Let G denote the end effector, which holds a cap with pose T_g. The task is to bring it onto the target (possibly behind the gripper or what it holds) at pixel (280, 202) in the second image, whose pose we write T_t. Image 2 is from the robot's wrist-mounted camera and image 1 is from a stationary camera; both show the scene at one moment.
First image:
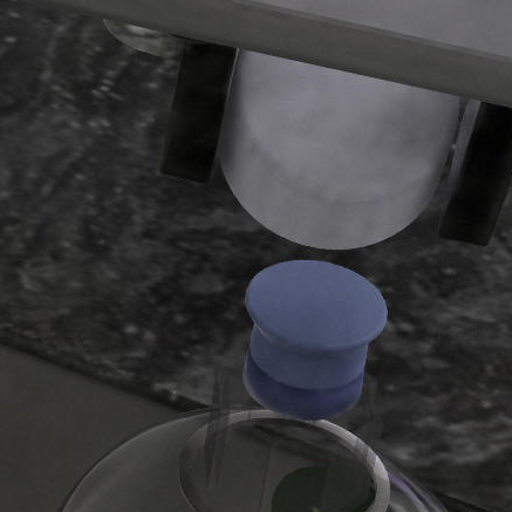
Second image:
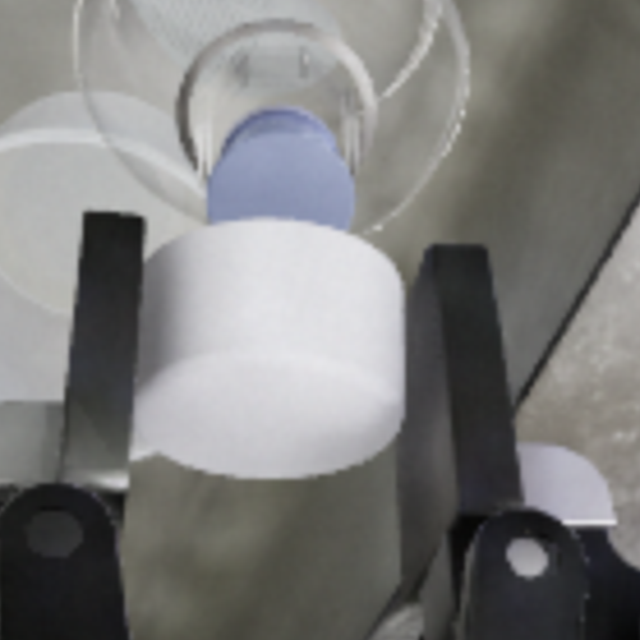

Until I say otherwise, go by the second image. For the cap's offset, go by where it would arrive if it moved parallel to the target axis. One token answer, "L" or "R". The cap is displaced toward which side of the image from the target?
L
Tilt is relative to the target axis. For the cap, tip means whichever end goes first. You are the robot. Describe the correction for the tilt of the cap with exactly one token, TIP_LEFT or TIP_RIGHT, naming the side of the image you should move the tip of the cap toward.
TIP_LEFT
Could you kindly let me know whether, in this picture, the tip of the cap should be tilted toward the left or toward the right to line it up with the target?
The tip should be tilted toward the left.
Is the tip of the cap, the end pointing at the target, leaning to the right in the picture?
Yes
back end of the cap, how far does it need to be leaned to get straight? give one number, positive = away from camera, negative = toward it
-30.9°
